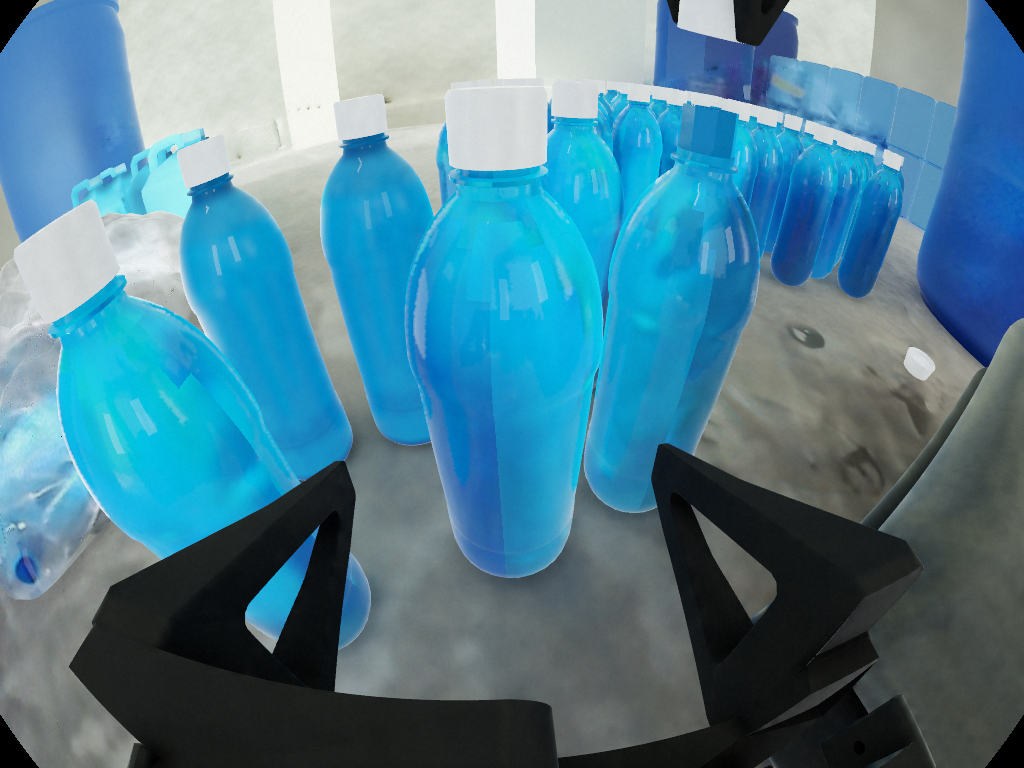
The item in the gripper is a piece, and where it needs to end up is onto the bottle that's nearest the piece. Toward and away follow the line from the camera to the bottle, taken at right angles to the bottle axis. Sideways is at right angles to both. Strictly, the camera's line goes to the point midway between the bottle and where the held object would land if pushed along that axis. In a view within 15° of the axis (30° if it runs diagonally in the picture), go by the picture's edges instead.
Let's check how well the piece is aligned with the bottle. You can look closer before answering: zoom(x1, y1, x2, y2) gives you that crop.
zoom(600, 0, 800, 200)
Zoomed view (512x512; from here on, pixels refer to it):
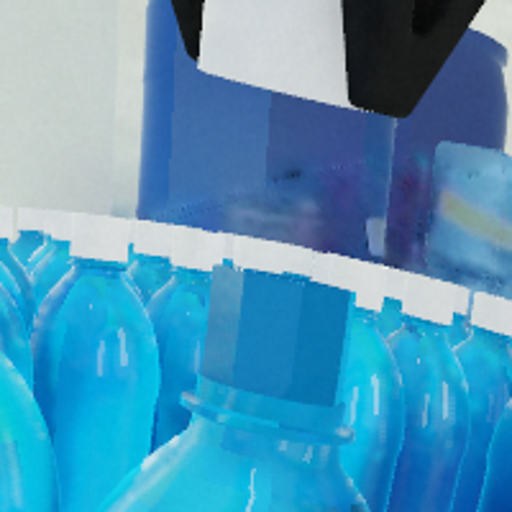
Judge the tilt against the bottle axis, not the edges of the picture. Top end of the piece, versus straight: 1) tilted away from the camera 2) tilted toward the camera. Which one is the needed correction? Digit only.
1
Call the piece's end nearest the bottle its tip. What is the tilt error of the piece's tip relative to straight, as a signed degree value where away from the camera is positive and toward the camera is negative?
+12.4°
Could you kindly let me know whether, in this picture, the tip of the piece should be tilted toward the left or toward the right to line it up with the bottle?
The tip should be tilted toward the right.
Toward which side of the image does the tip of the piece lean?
Left
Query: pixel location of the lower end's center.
(291, 87)
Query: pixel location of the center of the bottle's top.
(286, 277)
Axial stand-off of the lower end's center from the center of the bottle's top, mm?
34.1 mm
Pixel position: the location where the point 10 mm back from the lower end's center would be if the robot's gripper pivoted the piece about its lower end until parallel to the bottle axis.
(293, 33)
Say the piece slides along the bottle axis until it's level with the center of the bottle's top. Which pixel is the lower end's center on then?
(275, 275)
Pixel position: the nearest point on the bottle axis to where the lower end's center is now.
(302, 90)
